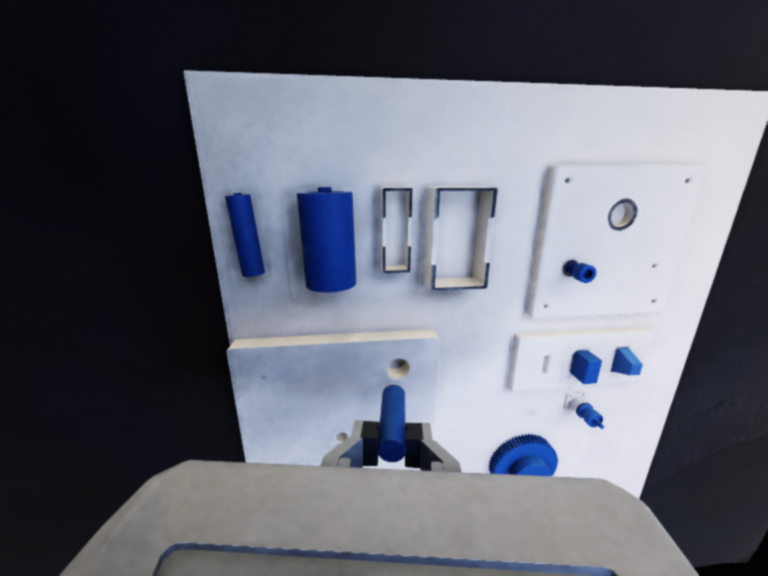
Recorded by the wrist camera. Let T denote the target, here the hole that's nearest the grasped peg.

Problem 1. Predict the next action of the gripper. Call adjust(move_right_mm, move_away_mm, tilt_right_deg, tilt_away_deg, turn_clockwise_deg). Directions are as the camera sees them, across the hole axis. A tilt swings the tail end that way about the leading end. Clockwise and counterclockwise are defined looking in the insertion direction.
adjust(7.4, -4.1, 10, 2, 0)
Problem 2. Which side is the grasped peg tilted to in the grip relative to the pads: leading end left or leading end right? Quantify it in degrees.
0 deg
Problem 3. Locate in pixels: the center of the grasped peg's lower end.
[393, 394]
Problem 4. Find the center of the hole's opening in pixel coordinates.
[398, 368]
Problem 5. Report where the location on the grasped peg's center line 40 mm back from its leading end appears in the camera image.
[392, 438]
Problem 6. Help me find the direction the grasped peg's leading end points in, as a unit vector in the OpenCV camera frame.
[0.05, -0.33, 0.94]
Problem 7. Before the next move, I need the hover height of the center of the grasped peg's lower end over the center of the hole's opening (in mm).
21.6 mm
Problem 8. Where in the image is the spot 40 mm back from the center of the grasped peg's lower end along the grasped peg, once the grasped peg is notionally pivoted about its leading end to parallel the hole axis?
[404, 438]
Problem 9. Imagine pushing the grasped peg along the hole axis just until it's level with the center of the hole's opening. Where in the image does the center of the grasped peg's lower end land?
[389, 375]
